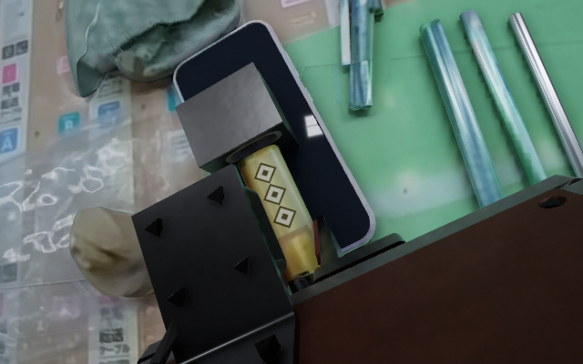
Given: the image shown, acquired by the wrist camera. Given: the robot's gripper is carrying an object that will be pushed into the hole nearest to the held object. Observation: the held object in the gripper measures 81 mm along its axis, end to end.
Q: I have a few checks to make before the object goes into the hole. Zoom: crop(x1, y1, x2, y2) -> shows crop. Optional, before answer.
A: crop(150, 70, 410, 330)
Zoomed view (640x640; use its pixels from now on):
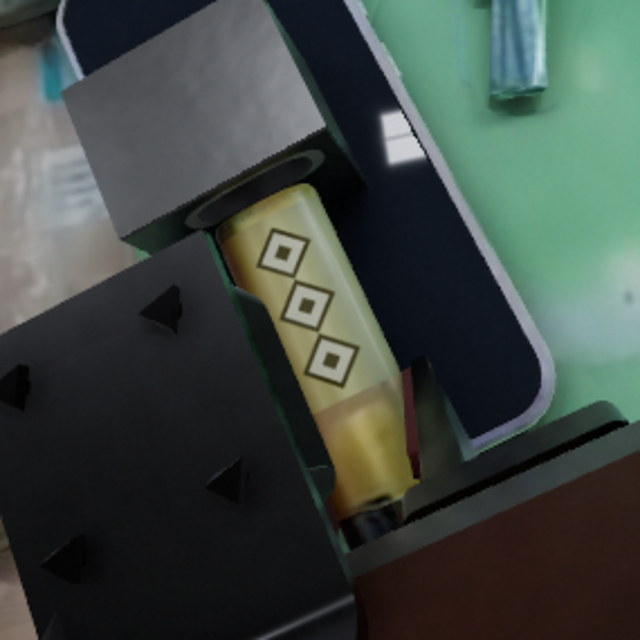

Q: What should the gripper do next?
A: Tilt the object's rear end 2° nearer to the camera, pivoting on its leading end. Move the object 6 mm nearer to the camera. Then slide it straight in.

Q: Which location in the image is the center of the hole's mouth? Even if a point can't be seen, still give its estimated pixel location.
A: [255, 190]

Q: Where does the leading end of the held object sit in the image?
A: [262, 206]

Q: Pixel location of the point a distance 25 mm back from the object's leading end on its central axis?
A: [307, 308]

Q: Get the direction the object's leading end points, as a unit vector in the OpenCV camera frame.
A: [-0.41, -0.88, 0.24]

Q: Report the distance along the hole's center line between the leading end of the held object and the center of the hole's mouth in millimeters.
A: 2 mm

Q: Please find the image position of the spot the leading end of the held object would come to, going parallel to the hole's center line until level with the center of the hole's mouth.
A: [259, 200]

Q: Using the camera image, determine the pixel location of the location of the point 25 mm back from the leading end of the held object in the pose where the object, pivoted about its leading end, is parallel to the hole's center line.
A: [308, 306]
